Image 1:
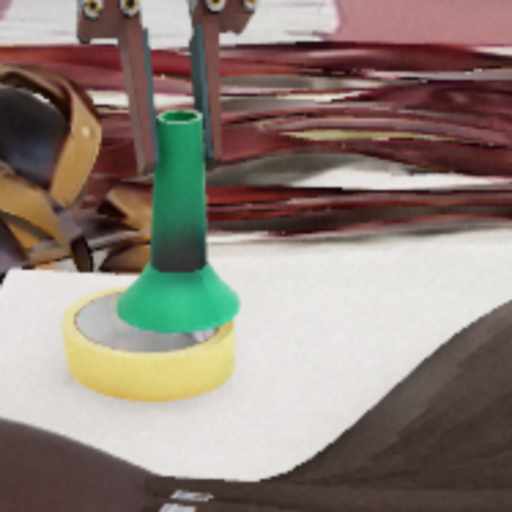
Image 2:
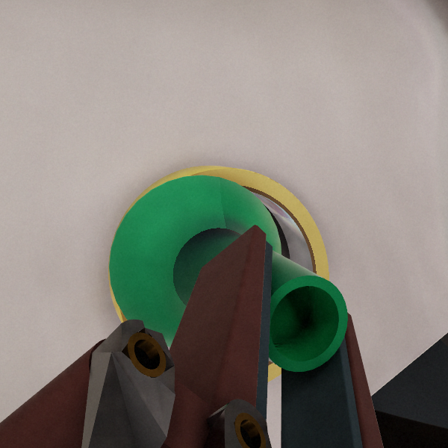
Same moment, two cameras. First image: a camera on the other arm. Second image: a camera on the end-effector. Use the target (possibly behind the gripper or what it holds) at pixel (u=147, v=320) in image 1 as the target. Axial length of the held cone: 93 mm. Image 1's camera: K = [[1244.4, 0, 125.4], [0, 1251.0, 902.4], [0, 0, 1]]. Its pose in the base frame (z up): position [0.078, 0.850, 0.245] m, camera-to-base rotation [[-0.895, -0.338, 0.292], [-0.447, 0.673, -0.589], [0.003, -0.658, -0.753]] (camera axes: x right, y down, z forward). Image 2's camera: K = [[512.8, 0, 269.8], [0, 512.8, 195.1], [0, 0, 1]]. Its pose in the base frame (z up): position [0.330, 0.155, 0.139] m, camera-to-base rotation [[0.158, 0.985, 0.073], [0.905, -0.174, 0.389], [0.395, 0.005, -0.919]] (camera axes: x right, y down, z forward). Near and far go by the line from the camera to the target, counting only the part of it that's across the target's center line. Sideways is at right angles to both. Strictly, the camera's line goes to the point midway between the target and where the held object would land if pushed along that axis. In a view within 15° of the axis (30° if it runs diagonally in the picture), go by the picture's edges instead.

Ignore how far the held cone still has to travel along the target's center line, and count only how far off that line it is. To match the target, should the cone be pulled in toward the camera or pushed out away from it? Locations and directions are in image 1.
Pulled in

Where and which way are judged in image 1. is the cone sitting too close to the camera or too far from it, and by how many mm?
too far from the camera, 7.7 mm

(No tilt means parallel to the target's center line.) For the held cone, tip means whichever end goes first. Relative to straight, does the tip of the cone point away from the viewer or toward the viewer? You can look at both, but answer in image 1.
toward

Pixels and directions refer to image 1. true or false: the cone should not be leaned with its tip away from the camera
false

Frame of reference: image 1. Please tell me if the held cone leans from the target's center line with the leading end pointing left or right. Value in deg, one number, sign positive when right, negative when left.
2

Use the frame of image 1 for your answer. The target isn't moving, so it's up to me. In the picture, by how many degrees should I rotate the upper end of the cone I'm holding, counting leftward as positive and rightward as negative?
-2°

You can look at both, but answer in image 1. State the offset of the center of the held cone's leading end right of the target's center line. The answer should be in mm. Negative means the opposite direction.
16.6

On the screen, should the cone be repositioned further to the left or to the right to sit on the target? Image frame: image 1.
It should be repositioned further to the left.
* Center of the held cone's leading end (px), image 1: (178, 307)
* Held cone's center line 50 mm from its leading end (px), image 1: (178, 209)
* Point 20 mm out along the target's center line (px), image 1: (148, 283)
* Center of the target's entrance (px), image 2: (233, 280)
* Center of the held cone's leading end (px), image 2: (199, 261)
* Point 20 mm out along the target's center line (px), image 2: (250, 288)
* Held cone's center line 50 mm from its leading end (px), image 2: (241, 289)
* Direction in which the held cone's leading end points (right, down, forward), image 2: [-0.39, -0.05, 0.92]
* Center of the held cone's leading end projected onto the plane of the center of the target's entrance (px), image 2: (196, 260)
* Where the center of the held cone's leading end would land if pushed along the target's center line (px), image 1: (177, 315)
